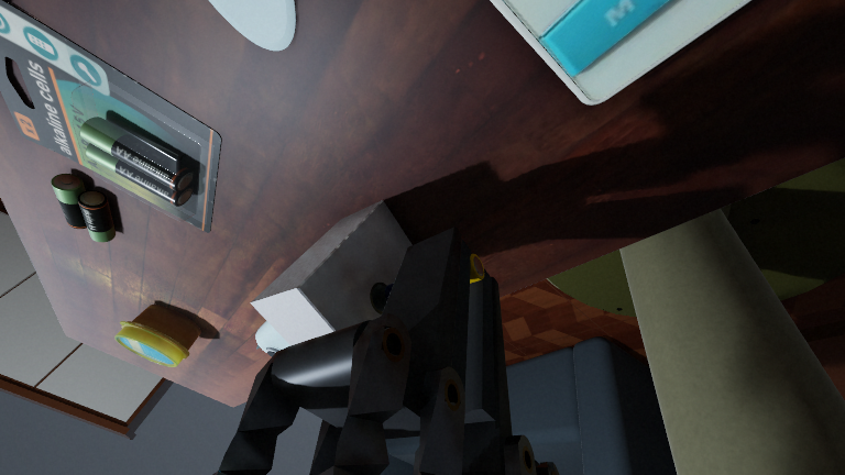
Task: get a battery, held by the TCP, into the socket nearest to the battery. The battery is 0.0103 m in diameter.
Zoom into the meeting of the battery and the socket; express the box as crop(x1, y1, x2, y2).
crop(320, 240, 440, 360)
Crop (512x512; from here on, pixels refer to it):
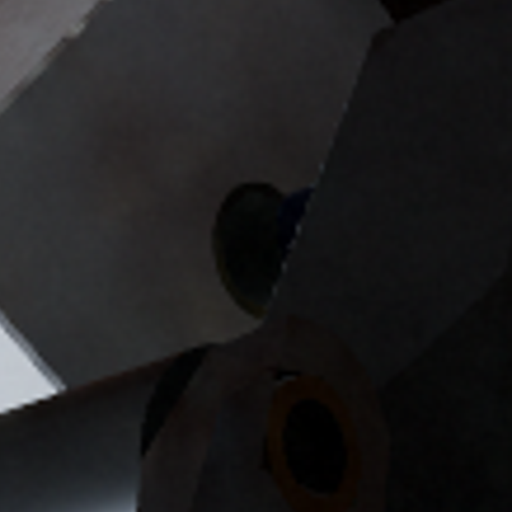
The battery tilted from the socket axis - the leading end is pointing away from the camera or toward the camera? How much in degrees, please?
toward, 4°
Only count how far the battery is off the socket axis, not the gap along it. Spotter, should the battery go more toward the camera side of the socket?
Yes
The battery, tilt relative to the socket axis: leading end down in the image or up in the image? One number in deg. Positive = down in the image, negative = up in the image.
5
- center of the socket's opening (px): (262, 249)
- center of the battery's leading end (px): (296, 243)
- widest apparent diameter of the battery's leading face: 94 px
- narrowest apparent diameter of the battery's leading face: 57 px
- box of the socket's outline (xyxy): [222, 194, 301, 306]
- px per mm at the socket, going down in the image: 9.8
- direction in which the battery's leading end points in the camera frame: [-0.81, 0.35, 0.48]
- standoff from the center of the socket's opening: 3 mm
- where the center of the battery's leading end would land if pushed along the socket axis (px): (278, 247)
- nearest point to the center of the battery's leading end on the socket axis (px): (281, 245)
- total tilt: 6°
